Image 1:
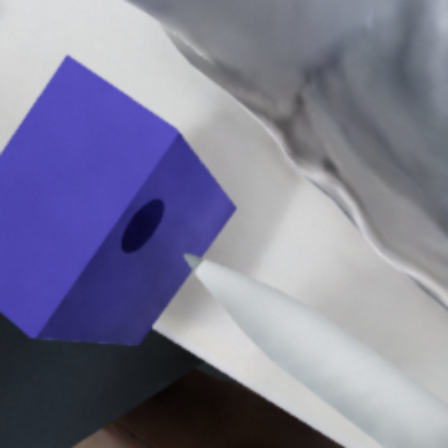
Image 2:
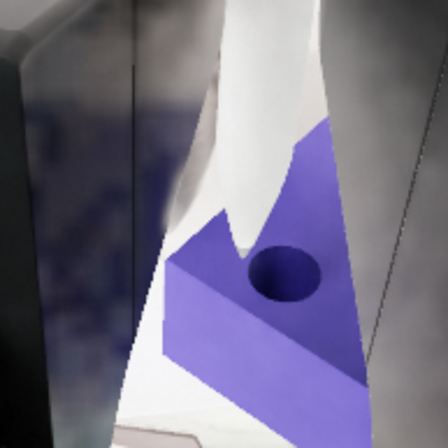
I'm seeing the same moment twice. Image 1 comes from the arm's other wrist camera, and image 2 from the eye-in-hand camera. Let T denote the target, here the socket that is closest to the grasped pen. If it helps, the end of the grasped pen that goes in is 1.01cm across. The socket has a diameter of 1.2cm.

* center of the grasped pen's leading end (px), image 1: (184, 254)
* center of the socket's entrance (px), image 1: (143, 226)
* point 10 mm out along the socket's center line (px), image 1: (183, 256)
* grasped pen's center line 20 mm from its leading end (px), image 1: (283, 328)
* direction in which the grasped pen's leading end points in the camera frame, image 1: [-0.77, -0.59, 0.23]
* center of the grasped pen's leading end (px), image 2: (242, 256)
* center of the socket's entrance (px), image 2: (284, 273)
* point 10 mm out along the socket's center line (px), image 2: (290, 231)
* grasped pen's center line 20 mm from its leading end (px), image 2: (253, 158)
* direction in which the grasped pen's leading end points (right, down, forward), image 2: [-0.06, 0.69, 0.72]
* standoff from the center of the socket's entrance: 13.9 mm
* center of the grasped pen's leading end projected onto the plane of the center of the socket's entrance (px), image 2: (236, 315)
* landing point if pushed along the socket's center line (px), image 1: (121, 207)
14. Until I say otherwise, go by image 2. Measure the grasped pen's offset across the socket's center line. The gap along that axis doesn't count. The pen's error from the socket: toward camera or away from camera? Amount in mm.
Toward camera, 9.8 mm.
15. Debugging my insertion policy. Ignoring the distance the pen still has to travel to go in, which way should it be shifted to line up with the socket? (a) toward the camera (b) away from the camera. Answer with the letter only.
b
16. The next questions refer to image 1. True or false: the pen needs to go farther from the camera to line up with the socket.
True
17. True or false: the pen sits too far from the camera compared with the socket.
False
